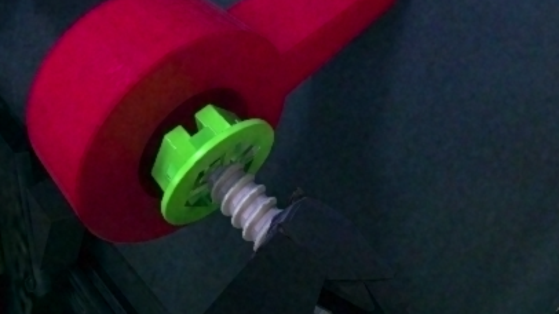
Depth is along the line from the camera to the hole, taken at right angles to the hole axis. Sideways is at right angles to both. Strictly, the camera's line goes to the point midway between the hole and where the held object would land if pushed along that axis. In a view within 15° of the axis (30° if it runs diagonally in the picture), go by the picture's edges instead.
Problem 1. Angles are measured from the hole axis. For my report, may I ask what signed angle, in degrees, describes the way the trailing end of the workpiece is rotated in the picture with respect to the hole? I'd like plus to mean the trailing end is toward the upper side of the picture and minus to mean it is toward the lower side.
-4°

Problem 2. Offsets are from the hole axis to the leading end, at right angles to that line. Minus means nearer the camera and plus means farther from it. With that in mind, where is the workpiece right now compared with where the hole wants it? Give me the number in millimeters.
-7.6 mm

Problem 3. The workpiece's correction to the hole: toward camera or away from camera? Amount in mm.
Away from camera, 7.6 mm.

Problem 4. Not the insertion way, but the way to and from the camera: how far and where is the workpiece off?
7.6 mm too close to the camera

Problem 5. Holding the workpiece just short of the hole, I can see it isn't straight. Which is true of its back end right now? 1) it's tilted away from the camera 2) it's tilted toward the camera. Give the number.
1

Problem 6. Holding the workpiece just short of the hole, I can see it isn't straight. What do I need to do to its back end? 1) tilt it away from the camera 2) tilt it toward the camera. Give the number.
2
